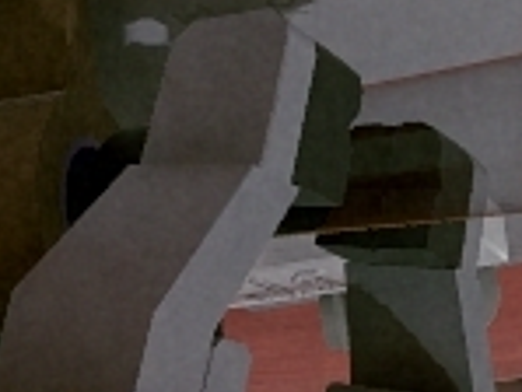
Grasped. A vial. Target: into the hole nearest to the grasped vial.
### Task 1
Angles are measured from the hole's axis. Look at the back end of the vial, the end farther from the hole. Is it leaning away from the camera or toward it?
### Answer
Toward it
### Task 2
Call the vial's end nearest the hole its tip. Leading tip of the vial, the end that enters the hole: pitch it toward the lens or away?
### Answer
Toward the lens
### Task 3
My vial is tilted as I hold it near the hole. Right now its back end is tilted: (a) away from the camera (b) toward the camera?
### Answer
b
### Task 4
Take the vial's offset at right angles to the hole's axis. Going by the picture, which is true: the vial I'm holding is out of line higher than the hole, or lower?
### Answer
higher
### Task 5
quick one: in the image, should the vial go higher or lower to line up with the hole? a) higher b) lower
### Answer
b
